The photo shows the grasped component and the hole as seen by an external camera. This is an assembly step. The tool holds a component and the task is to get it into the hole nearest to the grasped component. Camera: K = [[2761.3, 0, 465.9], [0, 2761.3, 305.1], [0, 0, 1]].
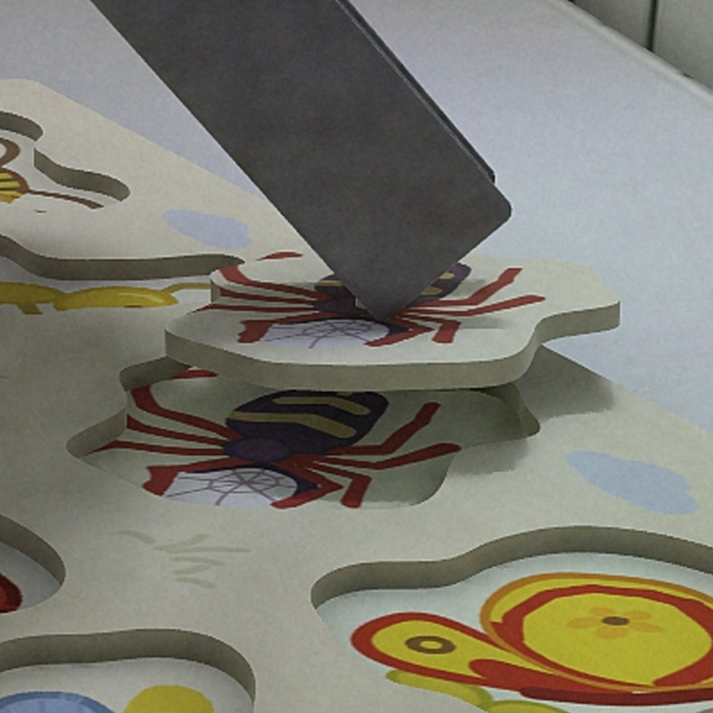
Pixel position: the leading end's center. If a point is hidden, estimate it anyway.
(383, 323)
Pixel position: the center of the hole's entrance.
(298, 417)
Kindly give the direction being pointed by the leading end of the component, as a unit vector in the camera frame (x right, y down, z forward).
[0.00, 0.97, 0.26]
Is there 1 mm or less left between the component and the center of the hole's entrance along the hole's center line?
no
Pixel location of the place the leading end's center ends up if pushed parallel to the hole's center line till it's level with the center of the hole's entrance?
(380, 385)
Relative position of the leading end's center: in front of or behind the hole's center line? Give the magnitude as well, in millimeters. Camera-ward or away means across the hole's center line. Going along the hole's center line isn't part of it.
behind, 13.5 mm
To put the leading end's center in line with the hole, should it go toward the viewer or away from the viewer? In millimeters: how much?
toward, 13.5 mm
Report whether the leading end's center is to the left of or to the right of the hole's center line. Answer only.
right
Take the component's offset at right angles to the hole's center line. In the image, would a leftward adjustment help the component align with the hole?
Yes
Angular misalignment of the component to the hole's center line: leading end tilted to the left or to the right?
right
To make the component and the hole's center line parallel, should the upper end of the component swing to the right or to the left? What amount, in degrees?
right, 3°
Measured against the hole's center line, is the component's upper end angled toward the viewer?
no
